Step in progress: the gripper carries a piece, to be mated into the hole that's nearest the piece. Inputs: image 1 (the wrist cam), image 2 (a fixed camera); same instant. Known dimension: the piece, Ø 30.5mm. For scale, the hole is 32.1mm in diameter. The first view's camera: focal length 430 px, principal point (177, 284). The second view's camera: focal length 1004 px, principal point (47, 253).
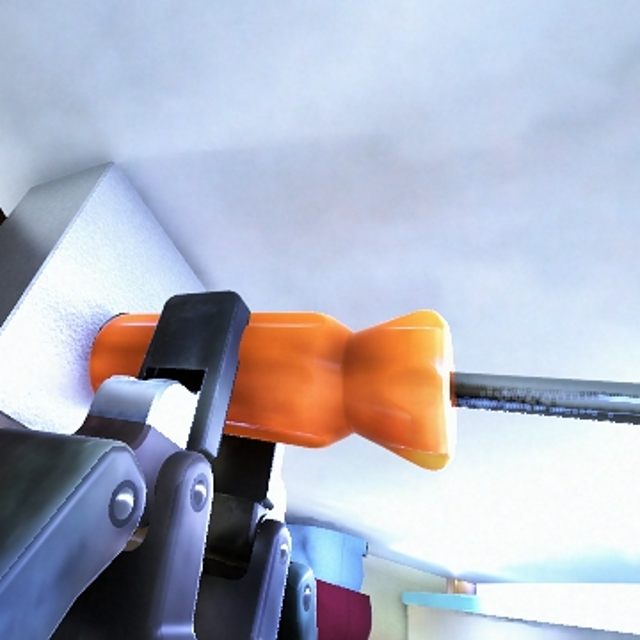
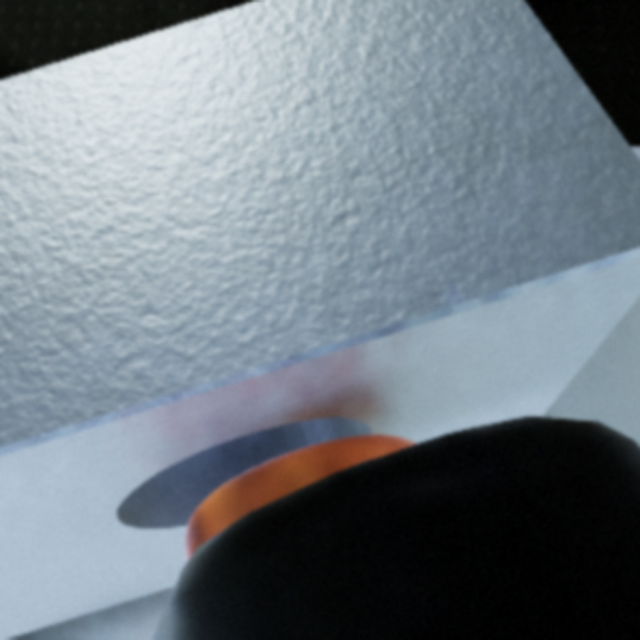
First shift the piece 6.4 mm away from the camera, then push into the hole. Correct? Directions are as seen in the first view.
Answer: Yes. It's already straight, so go ahead.
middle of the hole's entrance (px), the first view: (125, 361)
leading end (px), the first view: (118, 363)
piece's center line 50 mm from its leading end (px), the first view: (270, 374)
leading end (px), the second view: (297, 479)
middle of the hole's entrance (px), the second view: (244, 477)
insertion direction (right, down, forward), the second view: [-0.26, -0.82, 0.51]
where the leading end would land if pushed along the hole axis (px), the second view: (287, 455)
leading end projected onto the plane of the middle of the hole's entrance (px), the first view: (112, 362)
